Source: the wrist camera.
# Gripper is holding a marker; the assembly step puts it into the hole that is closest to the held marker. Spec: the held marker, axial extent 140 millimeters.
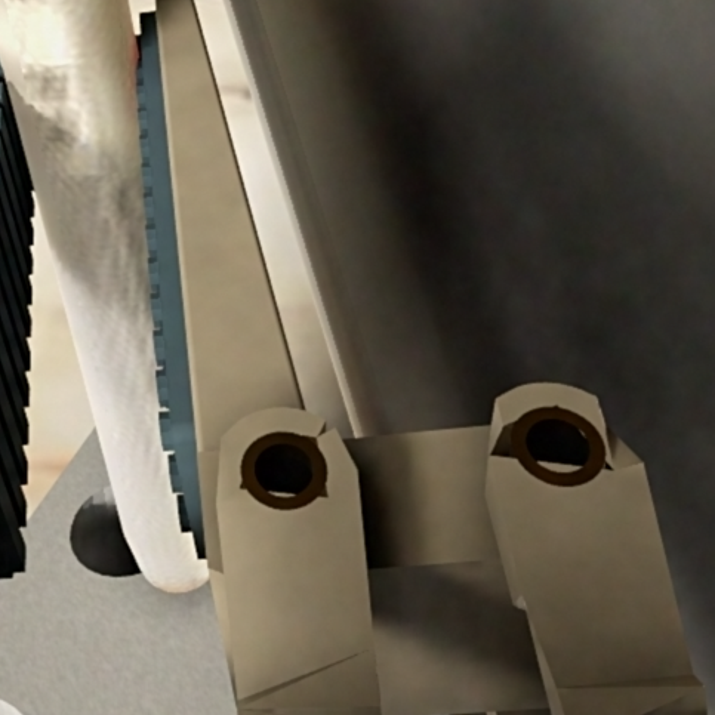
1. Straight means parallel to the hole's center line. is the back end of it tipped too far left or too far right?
left
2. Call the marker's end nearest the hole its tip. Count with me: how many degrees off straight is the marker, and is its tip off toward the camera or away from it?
9 degrees, away from the camera.
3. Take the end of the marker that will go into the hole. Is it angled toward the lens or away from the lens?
Away from the lens
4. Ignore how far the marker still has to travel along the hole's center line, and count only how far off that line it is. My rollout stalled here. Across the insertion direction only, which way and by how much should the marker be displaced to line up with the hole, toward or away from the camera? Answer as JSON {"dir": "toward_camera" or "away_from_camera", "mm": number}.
{"dir": "away_from_camera", "mm": 10.1}
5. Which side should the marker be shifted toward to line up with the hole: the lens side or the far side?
the far side
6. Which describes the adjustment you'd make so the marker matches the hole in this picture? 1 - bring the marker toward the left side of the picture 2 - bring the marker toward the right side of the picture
1
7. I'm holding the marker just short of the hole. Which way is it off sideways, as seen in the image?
Right.
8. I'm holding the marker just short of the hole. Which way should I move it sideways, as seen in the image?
Left.
